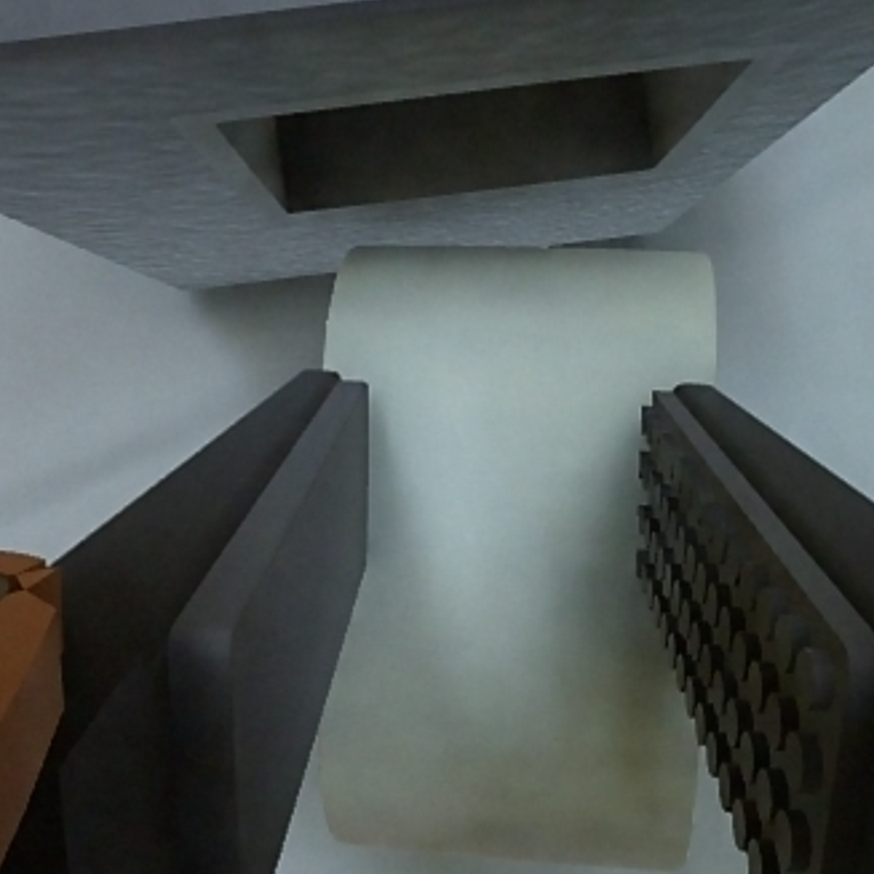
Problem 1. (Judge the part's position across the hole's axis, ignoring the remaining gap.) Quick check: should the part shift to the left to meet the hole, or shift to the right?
It should shift to the left.
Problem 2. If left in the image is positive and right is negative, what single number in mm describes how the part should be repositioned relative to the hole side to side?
+4.4 mm
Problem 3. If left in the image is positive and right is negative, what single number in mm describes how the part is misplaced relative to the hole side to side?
-4.4 mm
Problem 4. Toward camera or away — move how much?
25.0 mm toward the camera.
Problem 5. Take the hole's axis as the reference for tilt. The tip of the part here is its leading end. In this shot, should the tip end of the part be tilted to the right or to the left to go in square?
It should be tilted to the left.
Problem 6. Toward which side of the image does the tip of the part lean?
Right
